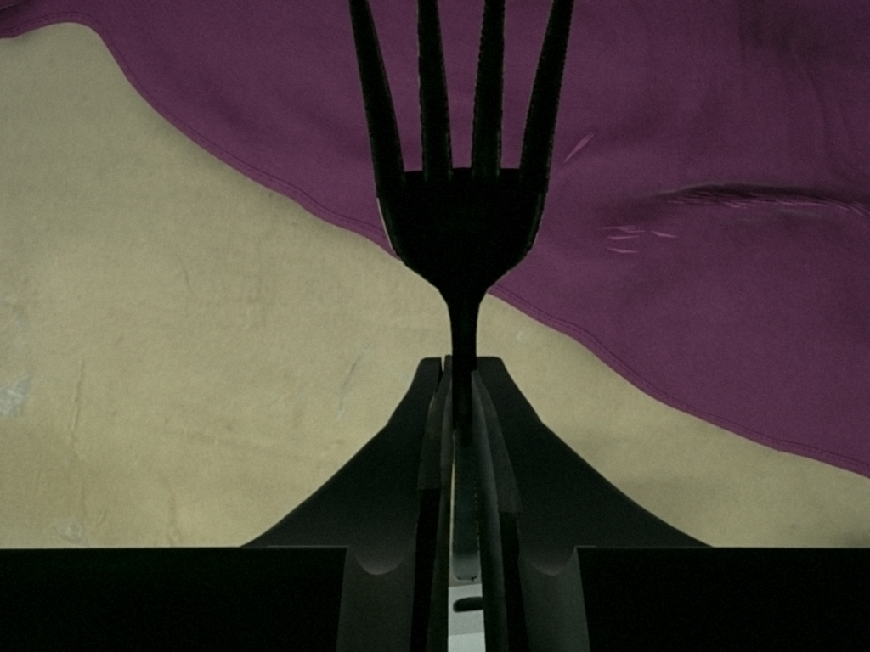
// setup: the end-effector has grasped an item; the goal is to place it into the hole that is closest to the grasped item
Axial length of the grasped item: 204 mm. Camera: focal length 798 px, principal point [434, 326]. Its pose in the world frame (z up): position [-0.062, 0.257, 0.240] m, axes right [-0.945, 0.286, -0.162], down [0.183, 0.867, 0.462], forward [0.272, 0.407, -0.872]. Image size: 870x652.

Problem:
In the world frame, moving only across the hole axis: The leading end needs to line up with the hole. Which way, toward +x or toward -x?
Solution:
+x
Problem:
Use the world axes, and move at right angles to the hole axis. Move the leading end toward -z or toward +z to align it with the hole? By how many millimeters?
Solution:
+z, 2.9 mm
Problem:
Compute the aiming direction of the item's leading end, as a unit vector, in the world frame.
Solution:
[0.30, 0.83, -0.46]
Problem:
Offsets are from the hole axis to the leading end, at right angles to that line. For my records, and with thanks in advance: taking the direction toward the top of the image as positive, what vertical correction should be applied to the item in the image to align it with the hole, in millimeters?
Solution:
-3.2 mm
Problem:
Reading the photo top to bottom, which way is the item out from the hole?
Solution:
Toward the top
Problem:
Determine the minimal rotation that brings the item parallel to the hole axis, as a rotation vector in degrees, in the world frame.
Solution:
[1, 8, 15]
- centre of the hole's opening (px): [470, 604]
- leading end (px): [466, 579]
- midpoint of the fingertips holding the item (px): [463, 345]
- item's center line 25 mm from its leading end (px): [466, 553]
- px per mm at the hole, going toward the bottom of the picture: 3.2
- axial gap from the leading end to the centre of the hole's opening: 13.8 mm
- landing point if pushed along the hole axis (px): [478, 592]
